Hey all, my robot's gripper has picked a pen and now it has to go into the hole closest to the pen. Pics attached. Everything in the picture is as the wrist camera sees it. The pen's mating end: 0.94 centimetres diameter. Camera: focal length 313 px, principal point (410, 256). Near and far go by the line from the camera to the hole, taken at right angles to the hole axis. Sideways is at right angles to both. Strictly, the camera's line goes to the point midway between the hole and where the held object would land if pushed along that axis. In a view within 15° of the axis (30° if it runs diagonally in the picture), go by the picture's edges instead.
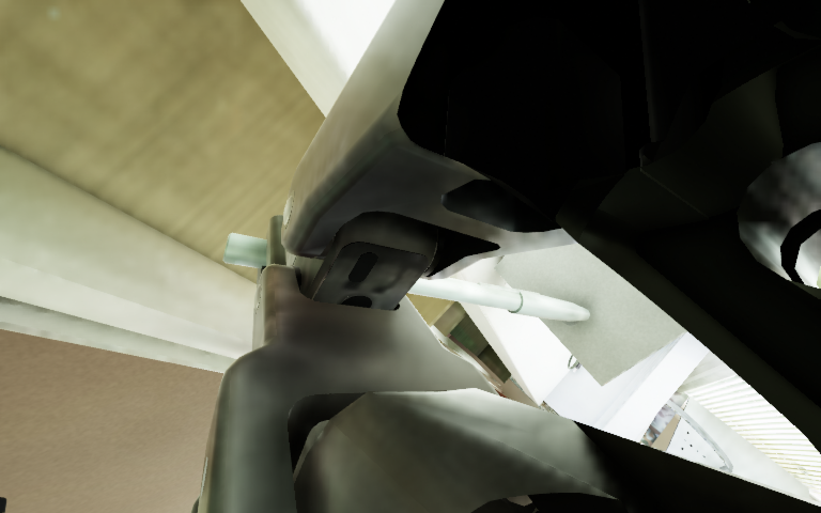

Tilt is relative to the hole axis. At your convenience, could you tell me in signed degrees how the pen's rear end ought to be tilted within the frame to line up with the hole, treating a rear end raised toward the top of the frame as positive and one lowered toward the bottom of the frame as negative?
-20°
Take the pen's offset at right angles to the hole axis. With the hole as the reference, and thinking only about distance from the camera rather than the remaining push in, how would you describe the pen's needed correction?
Further from the camera
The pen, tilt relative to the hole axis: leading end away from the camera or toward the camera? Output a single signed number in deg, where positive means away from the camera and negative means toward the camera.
-7
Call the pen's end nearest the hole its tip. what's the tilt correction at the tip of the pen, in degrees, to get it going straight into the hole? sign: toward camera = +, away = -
-7°
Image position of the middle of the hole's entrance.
(569, 315)
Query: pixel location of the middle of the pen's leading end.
(584, 314)
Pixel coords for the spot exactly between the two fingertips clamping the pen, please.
(301, 248)
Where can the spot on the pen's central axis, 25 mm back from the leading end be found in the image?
(552, 308)
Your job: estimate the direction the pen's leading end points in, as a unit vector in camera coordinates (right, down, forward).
[0.86, 0.20, 0.47]
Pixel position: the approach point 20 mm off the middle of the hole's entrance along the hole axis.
(555, 322)
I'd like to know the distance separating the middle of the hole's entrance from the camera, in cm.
18.7 cm
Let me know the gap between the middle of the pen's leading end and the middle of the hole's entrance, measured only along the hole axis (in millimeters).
1.9
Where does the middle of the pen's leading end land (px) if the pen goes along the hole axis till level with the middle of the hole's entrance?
(585, 313)
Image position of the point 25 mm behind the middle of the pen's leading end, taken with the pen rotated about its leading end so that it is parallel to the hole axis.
(567, 322)
